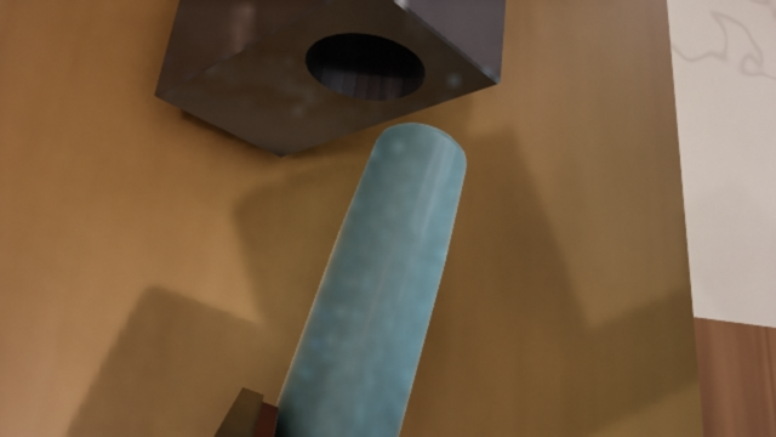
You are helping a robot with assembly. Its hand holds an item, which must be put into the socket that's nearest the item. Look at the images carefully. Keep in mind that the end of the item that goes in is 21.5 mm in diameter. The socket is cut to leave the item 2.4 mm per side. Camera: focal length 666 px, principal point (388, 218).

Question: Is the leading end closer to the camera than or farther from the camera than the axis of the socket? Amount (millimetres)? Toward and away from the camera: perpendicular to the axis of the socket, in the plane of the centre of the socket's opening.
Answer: Farther, 0.7 mm
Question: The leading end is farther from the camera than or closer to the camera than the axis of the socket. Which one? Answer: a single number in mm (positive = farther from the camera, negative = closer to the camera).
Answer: 0.7
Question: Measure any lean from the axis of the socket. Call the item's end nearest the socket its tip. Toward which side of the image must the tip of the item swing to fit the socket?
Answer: Left
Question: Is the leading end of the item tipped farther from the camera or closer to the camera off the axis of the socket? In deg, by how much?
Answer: Farther, 7°
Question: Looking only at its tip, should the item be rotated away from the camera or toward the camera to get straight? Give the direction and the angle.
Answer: Toward the camera, 7°
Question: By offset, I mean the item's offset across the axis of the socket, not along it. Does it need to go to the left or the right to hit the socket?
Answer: left
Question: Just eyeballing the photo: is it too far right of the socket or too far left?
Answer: It's too far right.
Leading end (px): (424, 145)
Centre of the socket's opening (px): (365, 69)
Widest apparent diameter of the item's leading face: 88 px
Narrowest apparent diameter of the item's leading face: 48 px
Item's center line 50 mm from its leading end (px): (353, 370)
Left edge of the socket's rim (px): (305, 61)
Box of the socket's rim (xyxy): [305, 33, 425, 100]
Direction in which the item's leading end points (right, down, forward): [0.28, -0.85, 0.44]
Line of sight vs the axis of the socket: 58°
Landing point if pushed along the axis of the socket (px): (431, 79)
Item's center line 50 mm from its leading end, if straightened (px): (397, 386)
